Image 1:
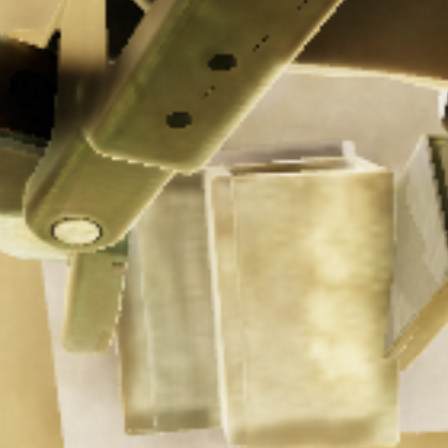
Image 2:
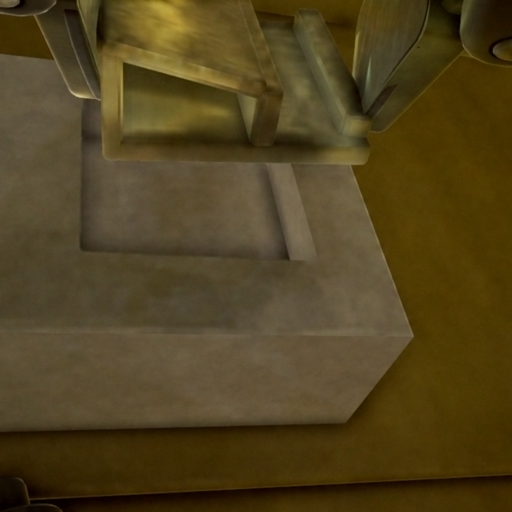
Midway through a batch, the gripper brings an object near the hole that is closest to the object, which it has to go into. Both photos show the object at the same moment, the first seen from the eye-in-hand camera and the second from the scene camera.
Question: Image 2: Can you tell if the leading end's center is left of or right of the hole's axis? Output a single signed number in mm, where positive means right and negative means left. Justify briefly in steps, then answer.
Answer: Leading end at (222, 91), hole at (192, 171)
Gap along the axis ≈ 18.6 mm
Pushed straight in, it lands at (203, 170)
Its miss has a component of 9.7 px right
Scale that way ≈ 5.02 px/mm
Offset = 9.7 / 5.02 = 1.9 mm
Answer: +1.9

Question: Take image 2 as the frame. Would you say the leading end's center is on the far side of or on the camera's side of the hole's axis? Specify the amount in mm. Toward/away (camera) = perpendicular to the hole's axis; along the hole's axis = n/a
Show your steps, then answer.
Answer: Leading end at (222, 91), hole at (192, 171)
Gap along the axis ≈ 18.6 mm
Pushed straight in, it lands at (203, 170)
Its miss has a component of 3.8 px away from the camera
Scale that way ≈ 3.27 px/mm
Offset = 3.8 / 3.27 = 1.2 mm
Answer: Far side, 1.2 mm

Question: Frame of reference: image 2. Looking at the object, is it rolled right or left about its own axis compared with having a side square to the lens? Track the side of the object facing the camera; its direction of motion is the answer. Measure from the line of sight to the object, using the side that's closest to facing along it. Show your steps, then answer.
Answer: Across its leading end, its midline runs from (102, 87) to (334, 96)
Square to the camera, that would run from (104, 75) to (337, 108)
So it's rolled about 11° right
Answer: Right

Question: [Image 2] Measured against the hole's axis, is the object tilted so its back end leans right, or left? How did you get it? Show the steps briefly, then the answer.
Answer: Leading end at (222, 91)
10 mm back along its center line: (229, 38)
If it were straight, that would be at (234, 41)
The difference has a component of 6.3 px left
At about 6.02 px/mm, that's 6.3 / 6.02 = 1.0 mm
Its back end leans asin(1.0 / 10) = 6° that way, so its leading end points right
Answer: Left

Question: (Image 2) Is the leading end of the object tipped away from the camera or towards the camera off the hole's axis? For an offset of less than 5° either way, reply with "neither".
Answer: neither

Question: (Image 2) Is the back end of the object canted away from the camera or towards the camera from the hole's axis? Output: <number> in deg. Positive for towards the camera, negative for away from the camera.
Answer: -3

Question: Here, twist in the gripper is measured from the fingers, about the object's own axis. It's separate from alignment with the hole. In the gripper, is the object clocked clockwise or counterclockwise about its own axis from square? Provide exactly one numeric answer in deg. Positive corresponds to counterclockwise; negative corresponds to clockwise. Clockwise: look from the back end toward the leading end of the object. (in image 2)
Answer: +10
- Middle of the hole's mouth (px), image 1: (244, 272)
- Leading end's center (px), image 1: (240, 294)
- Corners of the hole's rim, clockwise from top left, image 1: (111, 161), (353, 139), (368, 381), (136, 401)
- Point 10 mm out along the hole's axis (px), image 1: (248, 281)
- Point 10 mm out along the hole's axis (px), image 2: (202, 131)
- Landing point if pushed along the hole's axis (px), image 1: (232, 276)

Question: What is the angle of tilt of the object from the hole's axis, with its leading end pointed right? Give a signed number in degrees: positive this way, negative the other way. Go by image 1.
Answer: -5

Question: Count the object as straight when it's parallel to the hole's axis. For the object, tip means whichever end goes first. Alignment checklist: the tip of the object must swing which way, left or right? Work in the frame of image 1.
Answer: right
